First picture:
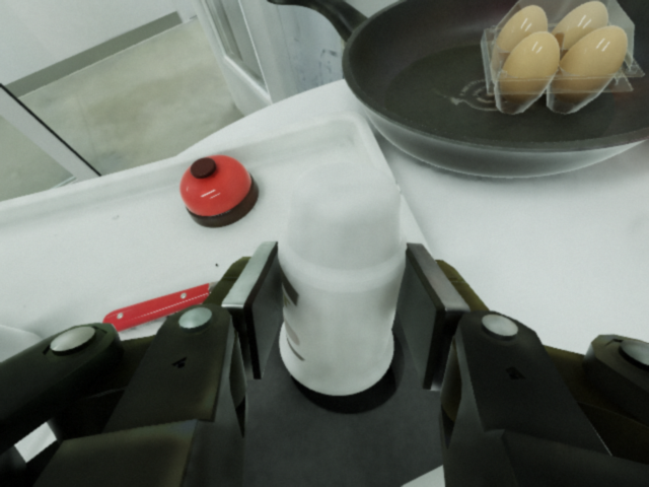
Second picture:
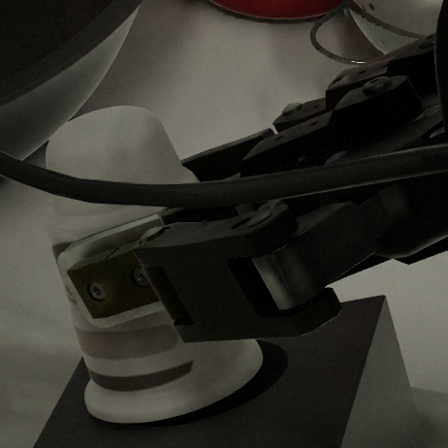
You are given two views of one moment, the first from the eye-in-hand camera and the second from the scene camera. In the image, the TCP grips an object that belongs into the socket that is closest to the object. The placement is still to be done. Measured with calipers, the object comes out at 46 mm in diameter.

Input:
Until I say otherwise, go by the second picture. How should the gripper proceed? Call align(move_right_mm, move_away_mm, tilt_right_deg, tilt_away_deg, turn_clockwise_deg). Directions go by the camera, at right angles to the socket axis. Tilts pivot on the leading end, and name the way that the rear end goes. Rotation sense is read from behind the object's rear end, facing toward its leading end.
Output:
align(5.7, -0.1, 0, 0, 0)
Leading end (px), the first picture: (336, 337)
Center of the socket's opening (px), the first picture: (345, 351)
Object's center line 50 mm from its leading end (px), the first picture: (342, 239)
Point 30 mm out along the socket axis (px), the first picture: (349, 300)
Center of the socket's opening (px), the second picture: (199, 382)
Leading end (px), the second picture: (174, 379)
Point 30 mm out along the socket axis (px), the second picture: (166, 275)
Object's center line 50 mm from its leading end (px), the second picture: (120, 198)
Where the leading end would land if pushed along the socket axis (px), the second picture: (177, 388)
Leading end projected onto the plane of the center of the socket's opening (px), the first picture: (336, 341)
